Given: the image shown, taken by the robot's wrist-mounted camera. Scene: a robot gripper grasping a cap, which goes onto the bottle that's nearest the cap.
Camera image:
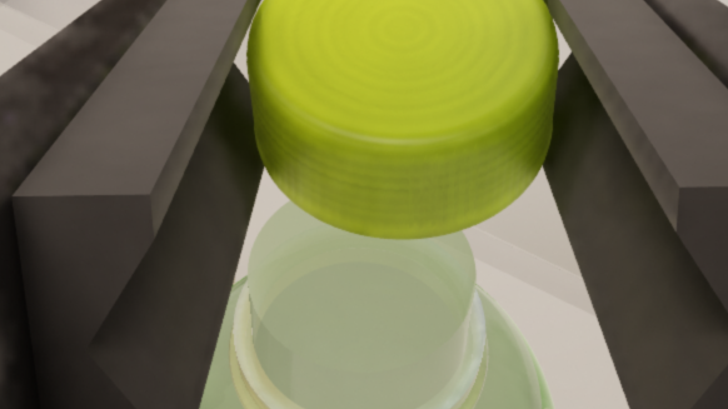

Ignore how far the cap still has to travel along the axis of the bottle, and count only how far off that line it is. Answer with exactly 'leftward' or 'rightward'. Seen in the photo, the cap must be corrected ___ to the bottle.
leftward

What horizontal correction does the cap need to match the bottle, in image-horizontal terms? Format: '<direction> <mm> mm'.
left 3 mm

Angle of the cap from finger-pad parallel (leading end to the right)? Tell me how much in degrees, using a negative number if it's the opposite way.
0.3

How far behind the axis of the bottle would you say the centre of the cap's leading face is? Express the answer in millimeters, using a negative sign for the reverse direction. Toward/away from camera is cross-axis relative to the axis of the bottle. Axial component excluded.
6

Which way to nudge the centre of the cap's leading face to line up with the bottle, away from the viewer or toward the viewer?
Toward

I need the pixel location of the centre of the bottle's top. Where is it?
x=362, y=269

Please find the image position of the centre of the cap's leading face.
x=403, y=118

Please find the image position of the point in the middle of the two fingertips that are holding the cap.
x=400, y=51

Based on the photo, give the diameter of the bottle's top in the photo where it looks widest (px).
229 px

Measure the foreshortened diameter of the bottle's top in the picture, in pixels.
191 px

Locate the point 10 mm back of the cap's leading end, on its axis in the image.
x=402, y=50

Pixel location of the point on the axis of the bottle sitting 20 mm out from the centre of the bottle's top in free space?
x=367, y=155

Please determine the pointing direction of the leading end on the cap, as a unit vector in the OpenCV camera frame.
[0.02, 0.67, 0.74]

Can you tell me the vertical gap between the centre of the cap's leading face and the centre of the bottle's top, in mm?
19 mm

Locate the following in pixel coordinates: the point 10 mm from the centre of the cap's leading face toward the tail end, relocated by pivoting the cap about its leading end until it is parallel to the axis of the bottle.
x=408, y=50

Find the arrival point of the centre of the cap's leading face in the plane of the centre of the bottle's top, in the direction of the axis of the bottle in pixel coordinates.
x=394, y=225
